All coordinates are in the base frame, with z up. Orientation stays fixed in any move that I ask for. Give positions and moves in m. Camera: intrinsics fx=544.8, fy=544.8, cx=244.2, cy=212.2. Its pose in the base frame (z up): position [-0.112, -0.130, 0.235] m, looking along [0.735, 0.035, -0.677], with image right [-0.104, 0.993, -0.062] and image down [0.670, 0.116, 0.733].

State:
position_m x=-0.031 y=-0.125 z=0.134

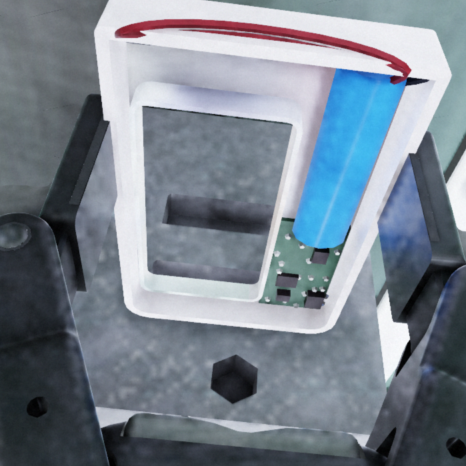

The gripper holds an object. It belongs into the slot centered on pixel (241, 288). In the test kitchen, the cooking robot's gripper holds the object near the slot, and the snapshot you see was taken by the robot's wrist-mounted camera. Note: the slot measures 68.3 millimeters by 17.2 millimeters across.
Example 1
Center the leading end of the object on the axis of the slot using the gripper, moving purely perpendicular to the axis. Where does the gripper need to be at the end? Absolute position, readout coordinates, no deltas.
x=-0.031 y=-0.121 z=0.110
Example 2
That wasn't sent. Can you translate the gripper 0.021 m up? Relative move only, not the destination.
x=0.000 y=0.000 z=0.021
